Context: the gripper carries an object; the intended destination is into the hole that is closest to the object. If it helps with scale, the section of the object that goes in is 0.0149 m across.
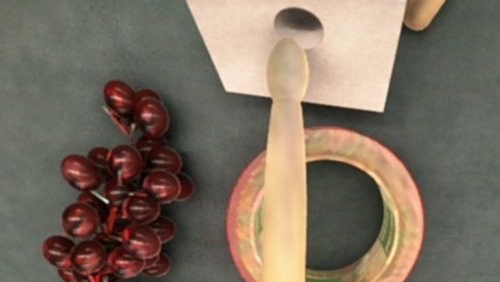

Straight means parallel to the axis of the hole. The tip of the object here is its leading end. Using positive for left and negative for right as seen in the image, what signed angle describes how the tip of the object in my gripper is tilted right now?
12°
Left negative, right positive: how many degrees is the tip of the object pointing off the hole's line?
-12°
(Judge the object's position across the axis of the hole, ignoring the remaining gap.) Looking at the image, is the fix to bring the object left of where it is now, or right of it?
The fix is to bring it right.
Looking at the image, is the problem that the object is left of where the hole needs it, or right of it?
It's left of it.
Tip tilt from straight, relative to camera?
14° toward the camera.
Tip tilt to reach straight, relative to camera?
14° away from the camera.
